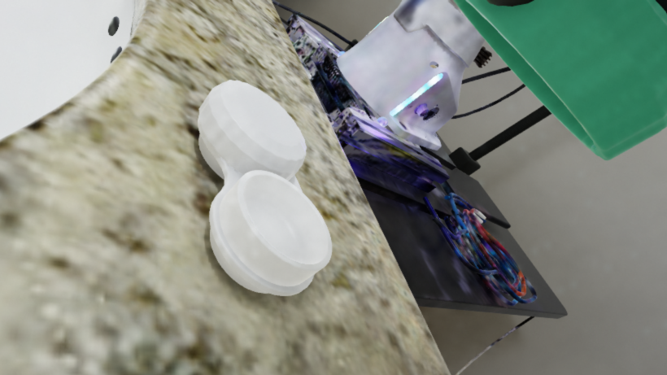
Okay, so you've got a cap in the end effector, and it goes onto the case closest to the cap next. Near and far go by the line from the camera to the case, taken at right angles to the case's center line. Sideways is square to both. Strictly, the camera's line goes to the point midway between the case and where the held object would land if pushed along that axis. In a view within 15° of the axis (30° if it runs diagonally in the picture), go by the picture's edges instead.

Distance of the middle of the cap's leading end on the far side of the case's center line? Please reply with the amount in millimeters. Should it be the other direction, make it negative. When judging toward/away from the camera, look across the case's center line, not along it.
-5.4

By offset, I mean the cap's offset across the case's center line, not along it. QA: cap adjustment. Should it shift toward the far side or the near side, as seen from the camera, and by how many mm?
Far side, 5.4 mm

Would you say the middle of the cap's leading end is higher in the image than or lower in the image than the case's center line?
lower
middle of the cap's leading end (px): (520, 69)
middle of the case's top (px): (288, 216)
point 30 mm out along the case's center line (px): (399, 117)
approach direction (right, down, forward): [-0.58, 0.55, 0.60]
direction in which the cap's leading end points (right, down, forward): [-0.60, 0.54, 0.59]

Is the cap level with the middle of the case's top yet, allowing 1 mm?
no
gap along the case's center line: 45.8 mm
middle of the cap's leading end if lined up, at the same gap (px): (487, 38)
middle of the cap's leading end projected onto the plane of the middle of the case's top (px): (297, 247)
